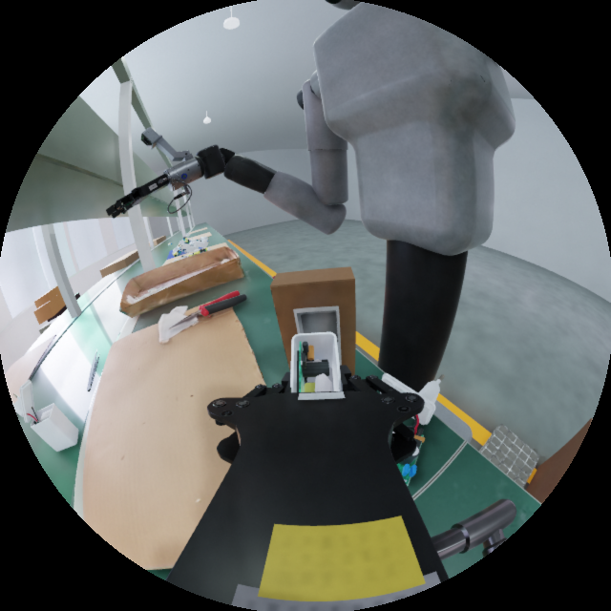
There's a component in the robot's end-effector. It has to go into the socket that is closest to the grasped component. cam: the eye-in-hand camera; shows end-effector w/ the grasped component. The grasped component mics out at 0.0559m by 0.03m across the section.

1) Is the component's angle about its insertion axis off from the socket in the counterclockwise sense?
No.
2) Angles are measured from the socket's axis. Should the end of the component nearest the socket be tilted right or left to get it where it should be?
right
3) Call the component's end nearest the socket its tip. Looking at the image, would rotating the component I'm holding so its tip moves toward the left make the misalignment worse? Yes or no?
Yes
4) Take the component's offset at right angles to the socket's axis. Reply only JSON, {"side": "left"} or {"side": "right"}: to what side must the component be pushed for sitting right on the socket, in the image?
{"side": "right"}
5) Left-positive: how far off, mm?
3 mm
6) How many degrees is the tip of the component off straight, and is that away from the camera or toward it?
20°, toward the camera
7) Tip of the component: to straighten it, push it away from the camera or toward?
Away
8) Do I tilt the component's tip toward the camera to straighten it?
No.
